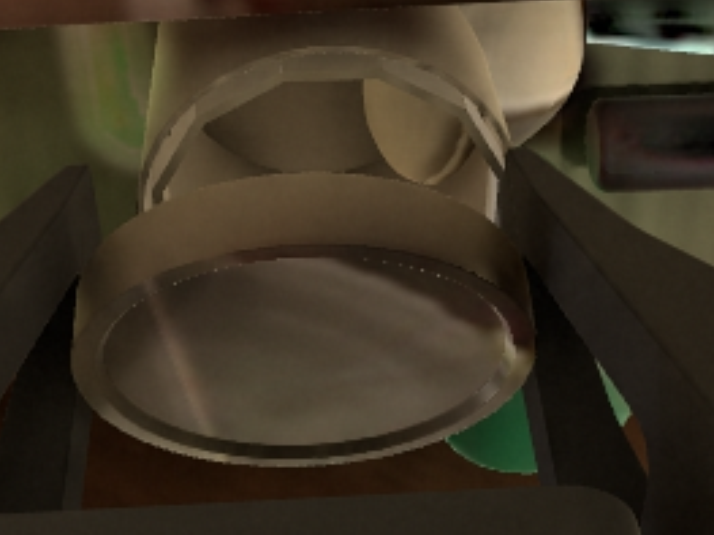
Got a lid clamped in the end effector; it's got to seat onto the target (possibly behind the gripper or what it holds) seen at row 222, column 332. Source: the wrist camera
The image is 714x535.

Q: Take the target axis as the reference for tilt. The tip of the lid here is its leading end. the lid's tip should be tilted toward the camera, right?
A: no
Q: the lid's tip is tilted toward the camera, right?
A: yes
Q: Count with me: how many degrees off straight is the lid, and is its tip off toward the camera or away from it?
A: 19 degrees, toward the camera.
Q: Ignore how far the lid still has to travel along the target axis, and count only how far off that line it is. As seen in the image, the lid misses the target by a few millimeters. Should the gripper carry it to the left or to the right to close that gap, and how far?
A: To the right, 4.1 mm
